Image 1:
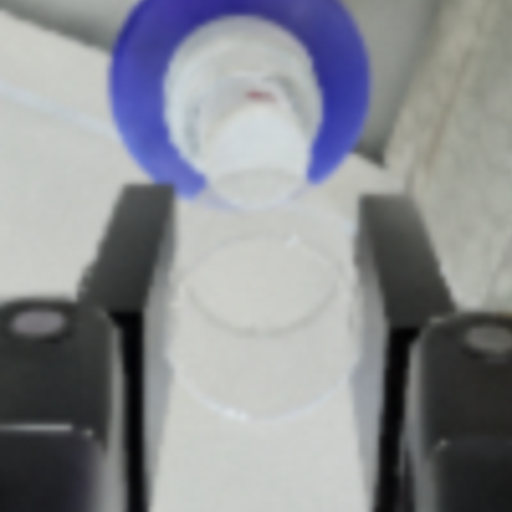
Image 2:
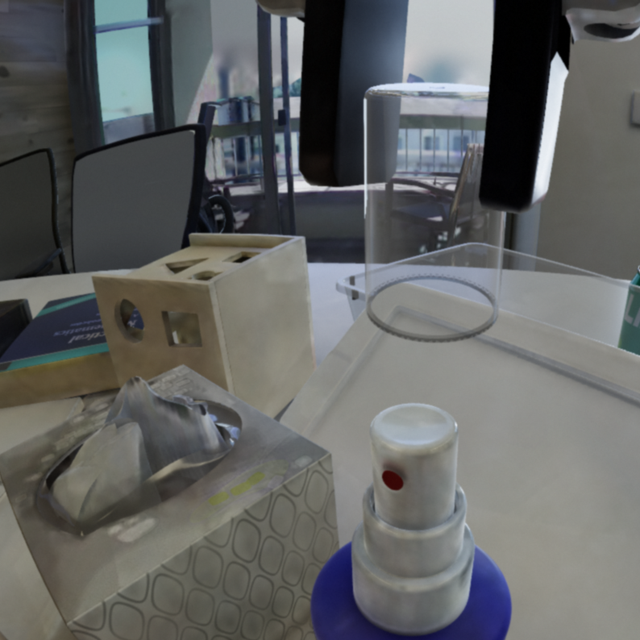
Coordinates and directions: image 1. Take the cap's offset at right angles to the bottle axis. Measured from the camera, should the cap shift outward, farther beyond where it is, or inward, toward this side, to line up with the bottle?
Inward
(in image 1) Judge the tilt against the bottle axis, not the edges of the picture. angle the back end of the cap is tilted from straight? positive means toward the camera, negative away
+8°
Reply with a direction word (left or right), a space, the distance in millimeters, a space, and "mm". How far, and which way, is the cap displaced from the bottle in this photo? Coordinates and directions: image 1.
left 2 mm
